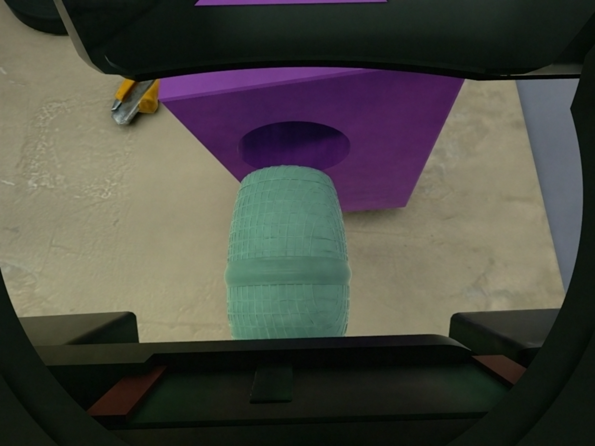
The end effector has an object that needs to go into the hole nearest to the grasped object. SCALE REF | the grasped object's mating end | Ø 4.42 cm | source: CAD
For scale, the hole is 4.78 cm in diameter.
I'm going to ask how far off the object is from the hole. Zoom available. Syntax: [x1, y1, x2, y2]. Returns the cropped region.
[120, 40, 450, 370]
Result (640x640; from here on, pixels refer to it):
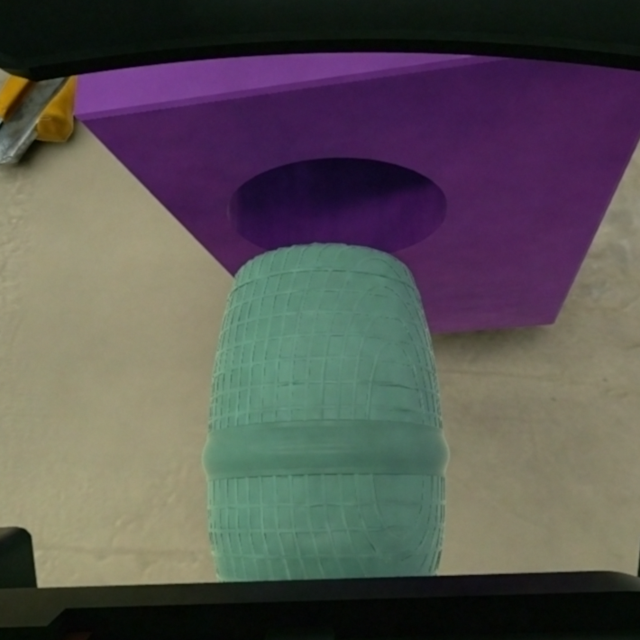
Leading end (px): [324, 270]
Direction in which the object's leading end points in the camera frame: [-0.02, -0.97, 0.24]
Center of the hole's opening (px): [337, 217]
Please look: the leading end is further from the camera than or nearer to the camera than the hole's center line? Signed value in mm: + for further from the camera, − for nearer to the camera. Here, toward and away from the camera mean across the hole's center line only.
-6.3
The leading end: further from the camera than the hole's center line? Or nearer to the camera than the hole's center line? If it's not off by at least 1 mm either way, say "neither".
Nearer
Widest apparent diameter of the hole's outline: 220 px
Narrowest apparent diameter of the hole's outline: 103 px
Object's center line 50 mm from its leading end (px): [326, 524]
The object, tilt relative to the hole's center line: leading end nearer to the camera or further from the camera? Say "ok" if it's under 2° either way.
ok
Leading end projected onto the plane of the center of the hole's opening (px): [322, 203]
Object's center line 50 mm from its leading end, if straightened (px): [328, 524]
